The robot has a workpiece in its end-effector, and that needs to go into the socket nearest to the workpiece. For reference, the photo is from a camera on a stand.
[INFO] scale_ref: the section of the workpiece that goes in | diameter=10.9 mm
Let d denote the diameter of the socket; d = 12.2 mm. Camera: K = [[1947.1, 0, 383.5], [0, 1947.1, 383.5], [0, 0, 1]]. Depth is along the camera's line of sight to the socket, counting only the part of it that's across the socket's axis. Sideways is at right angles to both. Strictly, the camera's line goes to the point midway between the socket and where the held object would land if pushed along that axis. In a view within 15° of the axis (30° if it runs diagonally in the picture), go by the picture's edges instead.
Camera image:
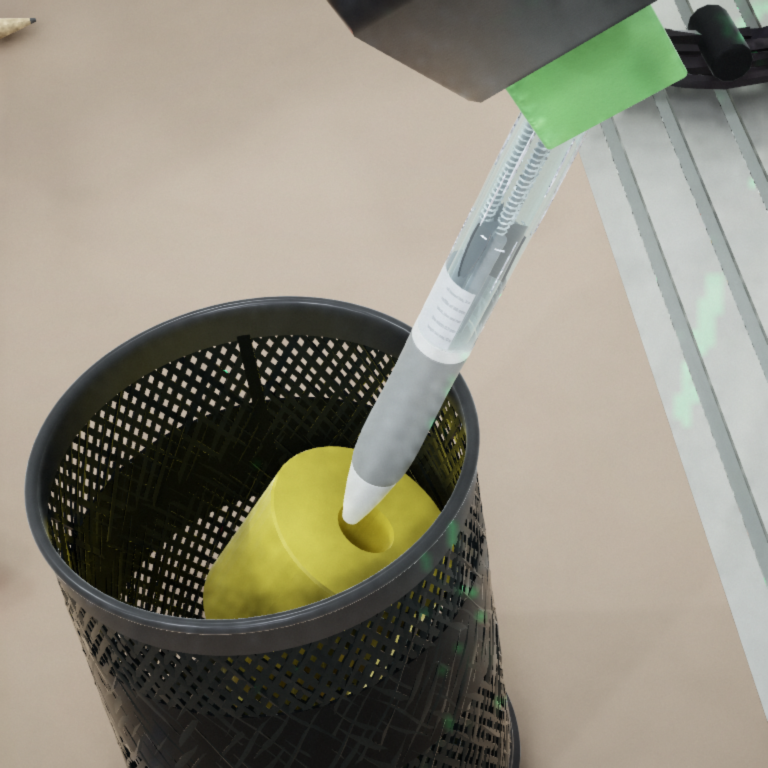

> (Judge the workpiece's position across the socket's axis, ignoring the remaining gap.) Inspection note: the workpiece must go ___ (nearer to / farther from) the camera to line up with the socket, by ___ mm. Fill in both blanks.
Farther from, 9 mm
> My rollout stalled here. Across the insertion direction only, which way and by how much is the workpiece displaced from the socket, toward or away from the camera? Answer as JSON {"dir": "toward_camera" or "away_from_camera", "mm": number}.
{"dir": "toward_camera", "mm": 9}
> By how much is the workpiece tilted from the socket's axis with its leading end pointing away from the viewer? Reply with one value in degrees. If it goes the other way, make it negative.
+6
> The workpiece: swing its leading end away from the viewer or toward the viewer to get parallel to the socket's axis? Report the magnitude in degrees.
6 degrees toward
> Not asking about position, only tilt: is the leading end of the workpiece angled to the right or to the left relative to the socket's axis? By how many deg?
7 degrees right
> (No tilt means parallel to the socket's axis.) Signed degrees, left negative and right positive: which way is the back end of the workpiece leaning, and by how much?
-7°
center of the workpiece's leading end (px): (350, 517)
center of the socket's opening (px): (366, 527)
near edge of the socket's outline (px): (352, 544)
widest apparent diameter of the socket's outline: 63 px
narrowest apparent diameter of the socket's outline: 43 px
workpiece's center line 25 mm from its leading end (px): (393, 434)
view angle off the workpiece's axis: 42 degrees
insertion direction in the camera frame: [-0.46, 0.63, 0.63]
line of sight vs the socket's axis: 47 degrees
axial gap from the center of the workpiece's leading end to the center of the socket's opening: 7 mm
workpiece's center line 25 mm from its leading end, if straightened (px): (412, 436)
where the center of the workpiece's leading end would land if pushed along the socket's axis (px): (333, 540)
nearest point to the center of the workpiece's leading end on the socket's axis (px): (383, 504)
